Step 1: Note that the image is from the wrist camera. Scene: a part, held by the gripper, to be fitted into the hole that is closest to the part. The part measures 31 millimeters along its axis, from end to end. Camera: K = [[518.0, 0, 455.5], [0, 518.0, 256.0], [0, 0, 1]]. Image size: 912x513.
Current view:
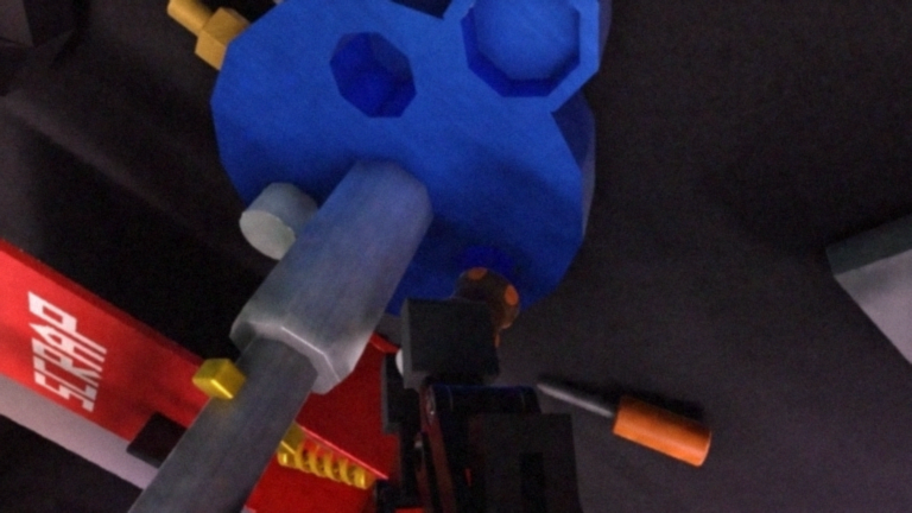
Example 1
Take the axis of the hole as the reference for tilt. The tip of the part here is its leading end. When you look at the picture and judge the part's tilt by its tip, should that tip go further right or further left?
The tip should go further left.
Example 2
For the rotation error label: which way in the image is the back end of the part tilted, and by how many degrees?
Left, 12°
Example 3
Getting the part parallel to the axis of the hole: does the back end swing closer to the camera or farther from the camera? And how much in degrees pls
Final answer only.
1 degree farther
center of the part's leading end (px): (490, 291)
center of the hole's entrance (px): (486, 272)
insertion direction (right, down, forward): [0.30, -0.68, 0.67]
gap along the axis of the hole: 6 mm
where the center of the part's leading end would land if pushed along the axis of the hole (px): (496, 275)
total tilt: 13 degrees
